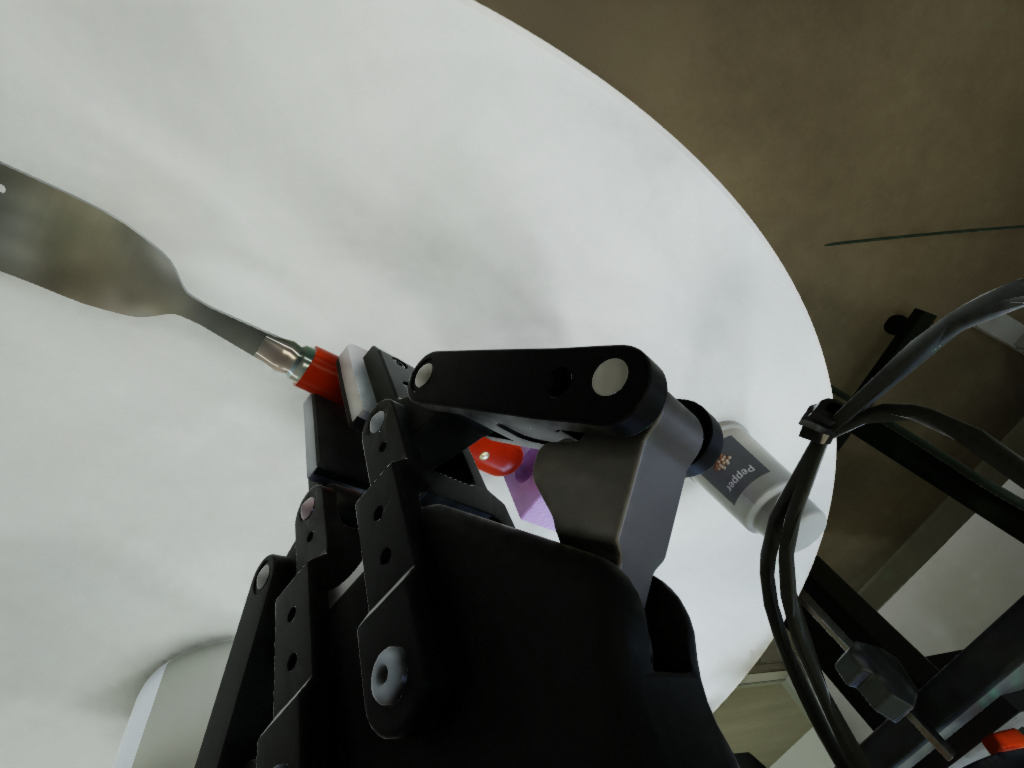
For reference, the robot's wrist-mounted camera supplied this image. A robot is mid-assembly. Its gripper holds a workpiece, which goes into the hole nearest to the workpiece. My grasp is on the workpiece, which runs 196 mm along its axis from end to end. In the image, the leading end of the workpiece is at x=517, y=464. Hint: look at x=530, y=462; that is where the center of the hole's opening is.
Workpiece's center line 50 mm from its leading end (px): x=417, y=418
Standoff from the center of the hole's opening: 2.4 mm
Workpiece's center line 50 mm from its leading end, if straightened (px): x=412, y=419
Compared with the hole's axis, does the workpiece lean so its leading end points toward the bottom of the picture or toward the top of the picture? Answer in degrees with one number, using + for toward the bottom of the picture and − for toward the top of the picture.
1.2
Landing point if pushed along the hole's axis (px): x=522, y=466
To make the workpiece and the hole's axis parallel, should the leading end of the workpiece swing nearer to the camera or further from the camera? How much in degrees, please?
Nearer, 3.8 degrees
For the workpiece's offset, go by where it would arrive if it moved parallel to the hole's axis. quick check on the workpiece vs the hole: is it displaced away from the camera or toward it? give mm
away from the camera, 4.4 mm
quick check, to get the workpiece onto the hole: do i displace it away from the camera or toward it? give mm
toward the camera, 4.4 mm
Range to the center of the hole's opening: 19.1 cm
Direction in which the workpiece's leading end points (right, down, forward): [0.71, 0.42, 0.56]
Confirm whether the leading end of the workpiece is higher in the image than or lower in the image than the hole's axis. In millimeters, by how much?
Lower, 2.7 mm
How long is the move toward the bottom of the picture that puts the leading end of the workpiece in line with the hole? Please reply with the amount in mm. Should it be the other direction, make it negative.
-2.7
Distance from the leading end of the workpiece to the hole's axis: 5.1 mm
